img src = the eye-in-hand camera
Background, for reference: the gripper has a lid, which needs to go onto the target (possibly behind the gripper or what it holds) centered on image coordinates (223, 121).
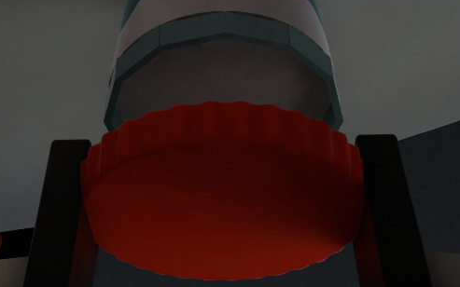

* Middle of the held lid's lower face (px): [221, 182]
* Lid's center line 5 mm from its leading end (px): [222, 206]
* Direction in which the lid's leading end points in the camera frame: [0.02, -0.81, 0.58]
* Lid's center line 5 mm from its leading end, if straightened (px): [222, 204]
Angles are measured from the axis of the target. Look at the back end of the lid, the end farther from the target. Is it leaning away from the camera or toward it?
Away
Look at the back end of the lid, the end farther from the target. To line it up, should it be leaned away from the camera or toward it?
Toward it
